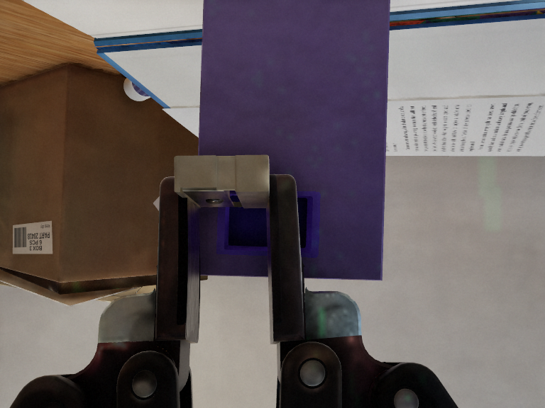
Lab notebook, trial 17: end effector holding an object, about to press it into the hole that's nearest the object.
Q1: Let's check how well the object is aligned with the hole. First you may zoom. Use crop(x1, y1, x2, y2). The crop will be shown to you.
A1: crop(70, 40, 360, 330)
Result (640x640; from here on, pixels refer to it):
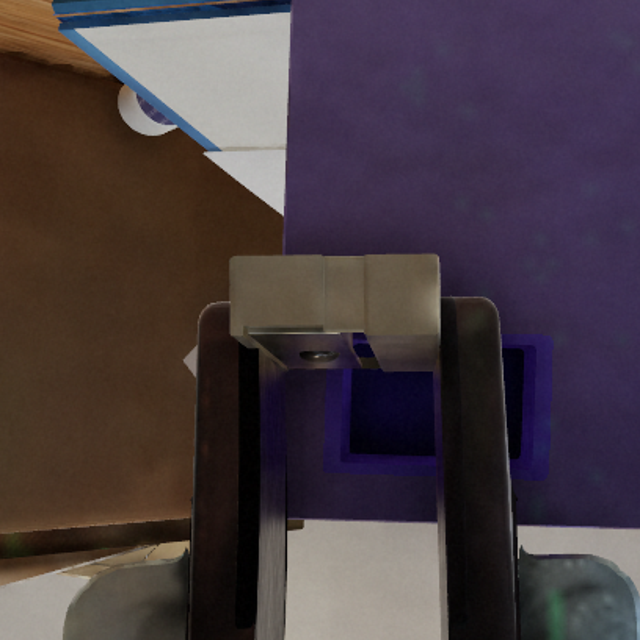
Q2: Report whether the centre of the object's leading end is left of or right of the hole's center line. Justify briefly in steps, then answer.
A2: Leading end at [359, 326], hole at [438, 404]
Gap along the axis ≈ 9.2 mm
Pushed straight in, it lands at [363, 330]
Its miss has a component of 75.0 px left
Scale that way ≈ 7.71 px/mm
Offset = 75.0 / 7.71 = 9.7 mm
Final answer: left
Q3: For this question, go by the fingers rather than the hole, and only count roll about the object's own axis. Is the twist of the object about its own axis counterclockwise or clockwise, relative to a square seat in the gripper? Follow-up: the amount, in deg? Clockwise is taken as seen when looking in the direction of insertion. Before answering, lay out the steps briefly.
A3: Across its leading end, its midline runs from [358, 281] to [359, 372]
Square in the fingers, that would run from [357, 281] to [360, 372]
So it's rolled about 1° clockwise
Final answer: clockwise, 1 degree
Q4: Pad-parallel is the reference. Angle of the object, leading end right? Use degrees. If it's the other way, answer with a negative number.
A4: +2
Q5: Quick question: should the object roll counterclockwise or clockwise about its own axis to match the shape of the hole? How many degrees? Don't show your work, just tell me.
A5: clockwise, 2 degrees
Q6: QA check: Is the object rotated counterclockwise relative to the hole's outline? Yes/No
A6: Yes
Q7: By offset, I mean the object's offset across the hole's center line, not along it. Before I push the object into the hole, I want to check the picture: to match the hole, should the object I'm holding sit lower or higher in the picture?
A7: lower
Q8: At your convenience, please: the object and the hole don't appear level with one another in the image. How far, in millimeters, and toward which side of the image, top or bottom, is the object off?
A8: Toward the top, 9.7 mm
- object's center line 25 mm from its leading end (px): [338, 316]
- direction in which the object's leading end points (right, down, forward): [0.00, 0.01, 1.00]
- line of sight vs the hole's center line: 2 degrees
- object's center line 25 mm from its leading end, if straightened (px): [343, 314]
